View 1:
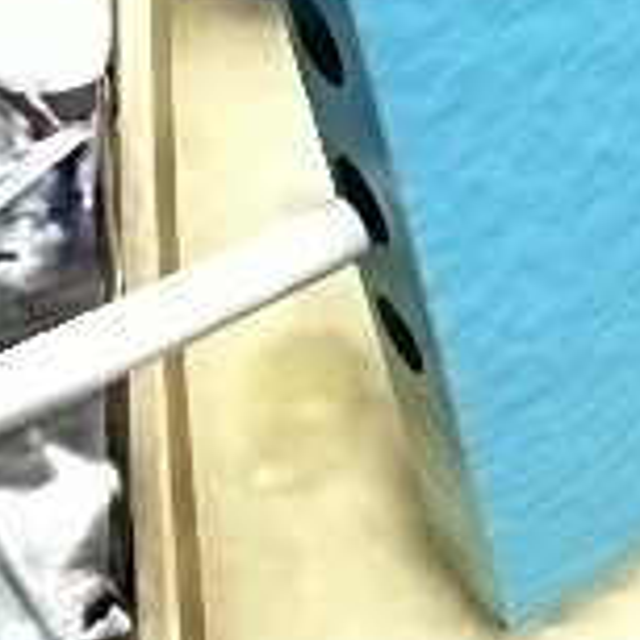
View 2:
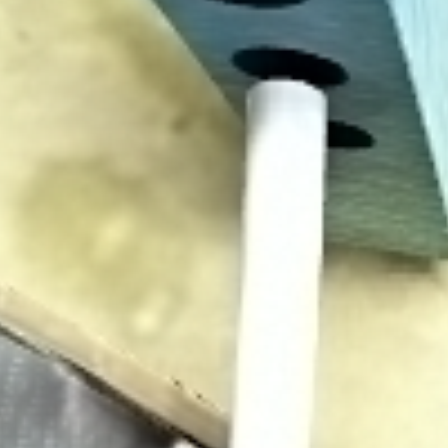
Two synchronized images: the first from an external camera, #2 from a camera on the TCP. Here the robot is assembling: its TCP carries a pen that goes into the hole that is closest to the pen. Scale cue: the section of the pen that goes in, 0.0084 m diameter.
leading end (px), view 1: [351, 226]
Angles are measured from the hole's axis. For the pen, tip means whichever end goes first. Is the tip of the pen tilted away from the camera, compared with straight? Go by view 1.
Yes
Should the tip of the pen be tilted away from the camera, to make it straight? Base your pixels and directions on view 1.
No
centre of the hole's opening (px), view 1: [361, 200]
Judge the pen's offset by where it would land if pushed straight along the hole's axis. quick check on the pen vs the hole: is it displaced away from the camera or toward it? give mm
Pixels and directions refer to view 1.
away from the camera, 3 mm
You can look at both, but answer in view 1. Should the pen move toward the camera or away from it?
toward
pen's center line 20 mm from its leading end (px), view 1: [209, 295]
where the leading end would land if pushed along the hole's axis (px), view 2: [289, 77]
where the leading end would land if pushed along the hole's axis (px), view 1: [365, 219]
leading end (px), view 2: [287, 93]
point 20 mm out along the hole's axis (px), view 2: [269, 233]
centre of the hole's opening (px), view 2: [289, 67]
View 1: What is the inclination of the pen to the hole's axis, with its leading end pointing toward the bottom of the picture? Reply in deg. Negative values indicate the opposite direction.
0
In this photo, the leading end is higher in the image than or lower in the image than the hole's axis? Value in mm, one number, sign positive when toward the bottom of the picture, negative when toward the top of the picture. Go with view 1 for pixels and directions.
+2
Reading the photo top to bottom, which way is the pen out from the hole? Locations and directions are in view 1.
Toward the bottom
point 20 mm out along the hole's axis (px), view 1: [215, 272]
